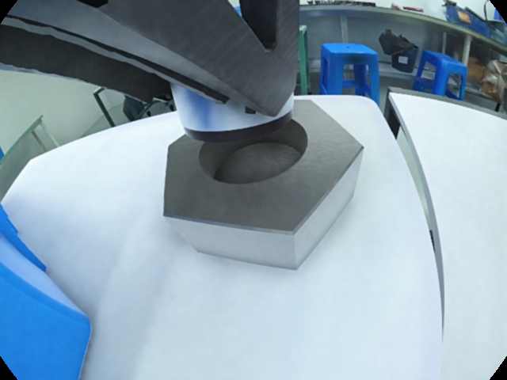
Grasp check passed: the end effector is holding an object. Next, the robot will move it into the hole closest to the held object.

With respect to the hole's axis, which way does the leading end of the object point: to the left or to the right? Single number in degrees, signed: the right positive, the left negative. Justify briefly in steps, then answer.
Leading end at [237, 115]
10 mm back along its center line: [232, 85]
If it were straight, that would be at [229, 87]
The difference has a component of 3.9 px to the right
At about 3.38 px/mm, that's 3.9 / 3.38 = 1.2 mm
Its back end leans asin(1.2 / 10) = 7° that way, so its leading end points to the left
So: -7
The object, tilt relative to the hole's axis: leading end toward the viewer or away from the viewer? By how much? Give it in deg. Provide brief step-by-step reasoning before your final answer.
Leading end at [237, 115]
10 mm back along its center line: [232, 85]
If it were straight, that would be at [229, 87]
The difference has a component of 1.1 px away from the viewer
At about 1.05 px/mm, that's 1.1 / 1.05 = 1.0 mm
Its back end leans asin(1.0 / 10) = 6° that way, so its leading end points toward the viewer
So: Toward, 6 degrees
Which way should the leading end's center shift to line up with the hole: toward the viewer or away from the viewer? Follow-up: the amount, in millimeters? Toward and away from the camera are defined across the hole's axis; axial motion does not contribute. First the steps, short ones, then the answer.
Leading end at [237, 115], hole at [251, 142]
Gap along the axis ≈ 10.8 mm
Pushed straight in, it lands at [245, 141]
Its miss has a component of 1.8 px away from the viewer
Scale that way ≈ 1.63 px/mm
Offset = 1.8 / 1.63 = 1.1 mm
So: Toward, 1.1 mm
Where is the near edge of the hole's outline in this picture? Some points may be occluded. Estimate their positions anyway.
[262, 180]
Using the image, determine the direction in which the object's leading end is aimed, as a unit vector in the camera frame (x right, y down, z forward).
[0.11, 0.74, 0.67]
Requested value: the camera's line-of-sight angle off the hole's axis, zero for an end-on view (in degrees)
55 degrees
